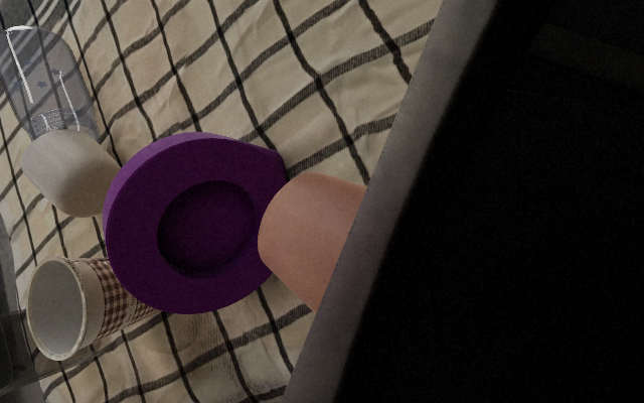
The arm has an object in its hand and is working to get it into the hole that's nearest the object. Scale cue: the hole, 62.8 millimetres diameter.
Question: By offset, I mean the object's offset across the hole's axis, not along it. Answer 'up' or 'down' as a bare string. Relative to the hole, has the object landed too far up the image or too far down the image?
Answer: up
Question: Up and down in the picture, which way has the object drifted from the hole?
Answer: Up
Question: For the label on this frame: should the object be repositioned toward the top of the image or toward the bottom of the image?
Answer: Bottom
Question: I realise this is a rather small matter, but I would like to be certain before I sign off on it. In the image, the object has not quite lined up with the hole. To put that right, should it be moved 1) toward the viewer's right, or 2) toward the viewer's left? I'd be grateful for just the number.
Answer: 2
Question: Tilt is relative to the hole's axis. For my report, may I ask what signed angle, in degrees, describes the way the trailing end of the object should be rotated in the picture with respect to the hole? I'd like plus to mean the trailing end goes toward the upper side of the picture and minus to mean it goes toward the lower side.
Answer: +9°
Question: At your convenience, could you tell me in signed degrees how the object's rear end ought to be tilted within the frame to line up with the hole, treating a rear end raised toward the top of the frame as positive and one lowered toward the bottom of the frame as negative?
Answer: +9°
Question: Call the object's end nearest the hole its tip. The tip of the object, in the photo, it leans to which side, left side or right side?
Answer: left
